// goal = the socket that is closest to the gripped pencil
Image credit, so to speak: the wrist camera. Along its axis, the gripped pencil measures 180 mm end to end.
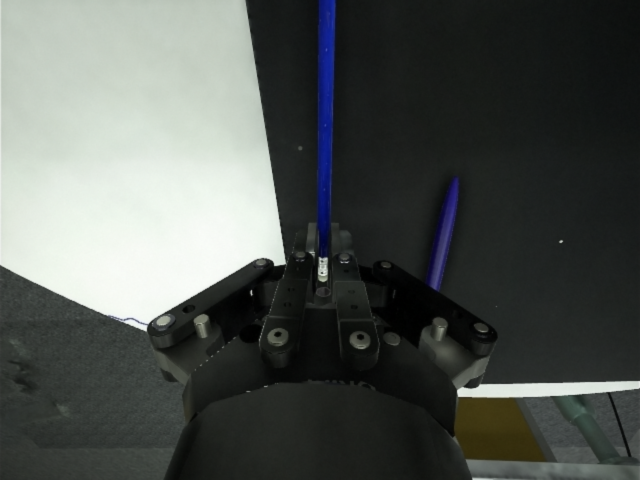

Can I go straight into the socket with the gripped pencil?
No. Tilt the gripped pencil's rear end 7° toward the camera, pivoting on its leading end. Move the gripped pencil 3.3 mm away from the camera. Then guide it straight in.
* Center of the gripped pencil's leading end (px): [322, 280]
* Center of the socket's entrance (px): [323, 291]
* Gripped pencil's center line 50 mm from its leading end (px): [324, 202]
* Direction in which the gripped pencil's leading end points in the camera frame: [-0.01, 0.91, 0.41]
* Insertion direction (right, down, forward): [0.01, 0.86, 0.51]
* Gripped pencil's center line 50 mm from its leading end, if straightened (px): [322, 206]
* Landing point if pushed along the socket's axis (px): [323, 295]
